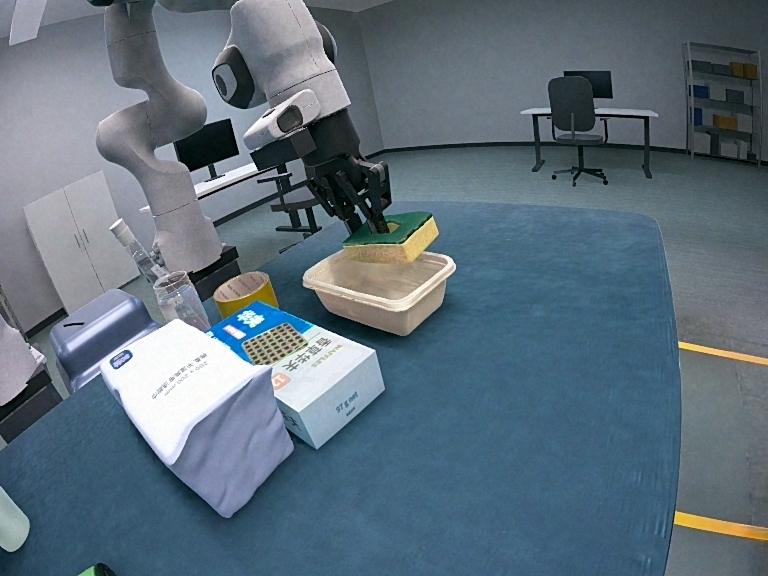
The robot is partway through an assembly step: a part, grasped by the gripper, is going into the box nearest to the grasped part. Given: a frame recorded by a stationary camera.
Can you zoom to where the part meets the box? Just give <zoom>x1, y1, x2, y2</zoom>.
<zoom>210, 110, 500, 400</zoom>
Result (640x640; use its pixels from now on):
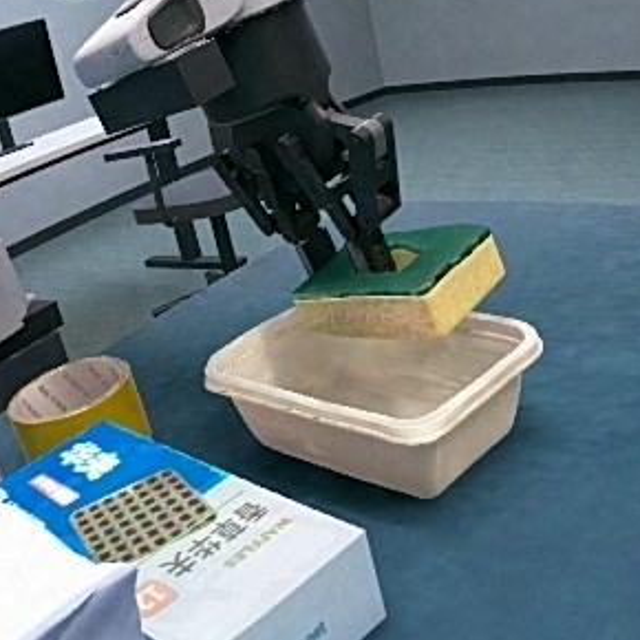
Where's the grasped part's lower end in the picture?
(400, 303)
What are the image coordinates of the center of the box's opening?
(362, 349)
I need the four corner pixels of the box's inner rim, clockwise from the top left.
(201, 368), (325, 296), (538, 330), (416, 427)
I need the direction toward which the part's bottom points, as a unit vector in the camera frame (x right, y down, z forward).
[0.37, 0.78, 0.50]
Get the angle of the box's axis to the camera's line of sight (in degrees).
66°
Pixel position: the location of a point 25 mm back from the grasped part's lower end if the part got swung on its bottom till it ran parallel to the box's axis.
(393, 263)
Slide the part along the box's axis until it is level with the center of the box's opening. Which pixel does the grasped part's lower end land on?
(405, 329)
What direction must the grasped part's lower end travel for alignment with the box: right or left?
Left
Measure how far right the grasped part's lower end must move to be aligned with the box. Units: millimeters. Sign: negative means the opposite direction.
-26.8
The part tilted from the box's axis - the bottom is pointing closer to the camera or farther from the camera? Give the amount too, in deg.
Farther, 4°
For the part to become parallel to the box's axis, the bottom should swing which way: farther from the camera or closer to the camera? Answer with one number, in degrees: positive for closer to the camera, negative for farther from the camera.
4
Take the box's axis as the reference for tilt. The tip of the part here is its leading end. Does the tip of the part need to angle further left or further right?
Further left
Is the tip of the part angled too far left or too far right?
Too far right
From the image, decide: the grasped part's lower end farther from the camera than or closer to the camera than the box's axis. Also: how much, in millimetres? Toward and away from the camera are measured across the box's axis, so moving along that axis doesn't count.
Unclear from this view: somewhere between 6.0 mm farther and 19.0 mm farther. A closer look or another angle would help.
